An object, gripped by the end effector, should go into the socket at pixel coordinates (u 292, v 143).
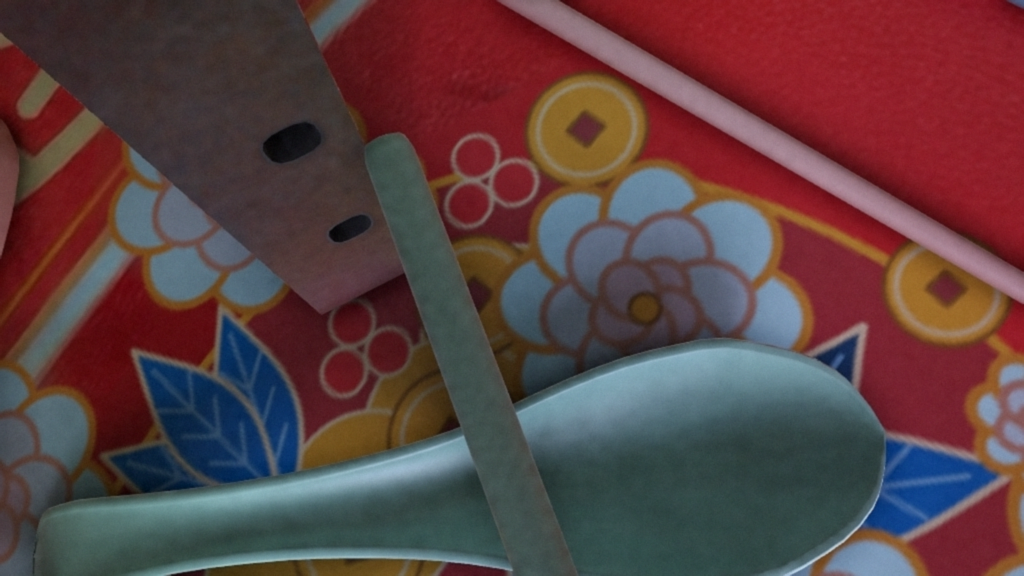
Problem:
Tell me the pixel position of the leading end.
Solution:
(384, 140)
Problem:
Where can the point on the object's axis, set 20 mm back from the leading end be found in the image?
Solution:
(440, 292)
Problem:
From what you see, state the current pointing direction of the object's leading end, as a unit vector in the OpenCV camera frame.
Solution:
[-0.36, -0.90, 0.24]
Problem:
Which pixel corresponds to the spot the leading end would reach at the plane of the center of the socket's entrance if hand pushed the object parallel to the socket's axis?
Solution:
(370, 114)
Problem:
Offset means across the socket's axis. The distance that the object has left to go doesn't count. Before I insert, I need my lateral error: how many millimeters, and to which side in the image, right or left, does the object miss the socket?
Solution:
10 mm, right
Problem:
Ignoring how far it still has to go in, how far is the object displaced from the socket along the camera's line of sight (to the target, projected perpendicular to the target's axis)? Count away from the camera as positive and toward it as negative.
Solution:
+2 mm
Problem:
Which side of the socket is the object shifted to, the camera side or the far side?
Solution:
The far side, 2 mm.
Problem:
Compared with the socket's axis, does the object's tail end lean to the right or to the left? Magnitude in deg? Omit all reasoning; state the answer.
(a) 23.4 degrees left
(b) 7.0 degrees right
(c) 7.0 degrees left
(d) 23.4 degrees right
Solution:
c
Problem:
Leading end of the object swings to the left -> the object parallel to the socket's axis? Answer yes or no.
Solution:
yes
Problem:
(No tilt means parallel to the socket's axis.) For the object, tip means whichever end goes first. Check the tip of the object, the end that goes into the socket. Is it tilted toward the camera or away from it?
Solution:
Toward the camera
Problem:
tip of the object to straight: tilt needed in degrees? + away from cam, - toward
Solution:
+2.4°
